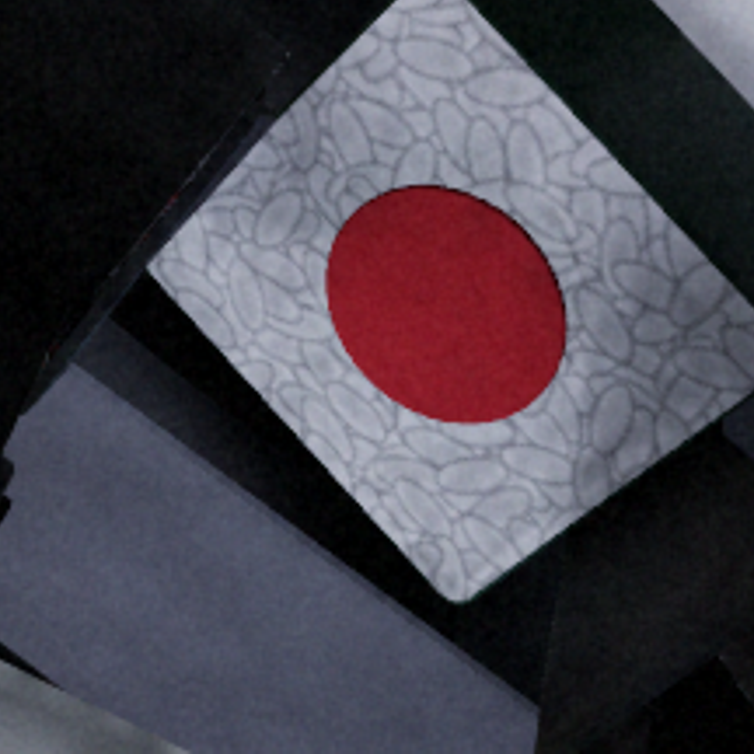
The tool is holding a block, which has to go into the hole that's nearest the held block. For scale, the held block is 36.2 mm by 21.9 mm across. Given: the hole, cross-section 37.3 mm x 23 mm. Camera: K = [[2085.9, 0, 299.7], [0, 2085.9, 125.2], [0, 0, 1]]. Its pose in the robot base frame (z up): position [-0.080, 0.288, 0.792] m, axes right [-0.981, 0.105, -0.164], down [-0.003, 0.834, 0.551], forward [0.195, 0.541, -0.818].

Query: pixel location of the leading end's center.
(350, 376)
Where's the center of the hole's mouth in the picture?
(293, 348)
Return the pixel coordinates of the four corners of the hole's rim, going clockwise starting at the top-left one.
(150, 133), (471, 386), (444, 574), (82, 302)
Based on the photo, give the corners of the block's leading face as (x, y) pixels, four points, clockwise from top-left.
(132, 259), (259, 163), (550, 482), (454, 615)
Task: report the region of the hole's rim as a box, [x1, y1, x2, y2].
[82, 133, 471, 574]
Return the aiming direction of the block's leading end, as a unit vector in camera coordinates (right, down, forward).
[-0.59, 0.59, 0.56]
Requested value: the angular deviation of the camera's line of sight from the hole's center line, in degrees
55.0°
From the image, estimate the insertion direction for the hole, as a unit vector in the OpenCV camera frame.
[-0.64, 0.57, 0.51]
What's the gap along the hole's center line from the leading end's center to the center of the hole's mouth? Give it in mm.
4.7 mm
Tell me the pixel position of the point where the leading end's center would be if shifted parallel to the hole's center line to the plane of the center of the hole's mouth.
(313, 405)
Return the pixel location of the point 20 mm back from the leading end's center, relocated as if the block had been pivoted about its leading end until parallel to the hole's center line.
(524, 239)
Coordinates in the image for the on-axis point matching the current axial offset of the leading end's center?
(330, 318)
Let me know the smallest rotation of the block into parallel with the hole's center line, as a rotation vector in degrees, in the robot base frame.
[1, -1, -3]
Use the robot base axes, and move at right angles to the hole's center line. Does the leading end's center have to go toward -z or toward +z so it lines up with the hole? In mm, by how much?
-z, 4.5 mm
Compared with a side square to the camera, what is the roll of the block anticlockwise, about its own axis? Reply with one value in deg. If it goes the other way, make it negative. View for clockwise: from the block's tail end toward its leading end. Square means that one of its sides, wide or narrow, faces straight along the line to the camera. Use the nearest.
3.0
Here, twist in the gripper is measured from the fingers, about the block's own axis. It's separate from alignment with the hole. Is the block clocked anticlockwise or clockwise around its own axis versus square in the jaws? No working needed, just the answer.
clockwise
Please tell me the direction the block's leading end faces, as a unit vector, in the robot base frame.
[0.68, 0.73, -0.04]
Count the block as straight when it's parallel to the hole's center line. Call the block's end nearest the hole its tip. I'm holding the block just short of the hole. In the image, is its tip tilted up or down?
Down
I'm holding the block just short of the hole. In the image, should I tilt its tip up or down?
Up
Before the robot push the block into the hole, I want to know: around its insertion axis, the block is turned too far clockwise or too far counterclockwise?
Too far clockwise
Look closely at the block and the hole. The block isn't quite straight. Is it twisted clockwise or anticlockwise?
clockwise
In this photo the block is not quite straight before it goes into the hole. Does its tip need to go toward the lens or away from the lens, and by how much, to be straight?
Toward the lens, 3.2°
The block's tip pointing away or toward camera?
away
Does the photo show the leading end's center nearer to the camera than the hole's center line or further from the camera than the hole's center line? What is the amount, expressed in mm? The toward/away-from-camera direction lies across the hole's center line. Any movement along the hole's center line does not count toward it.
nearer, 2.8 mm
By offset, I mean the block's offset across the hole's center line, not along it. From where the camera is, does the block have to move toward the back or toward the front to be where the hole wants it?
back
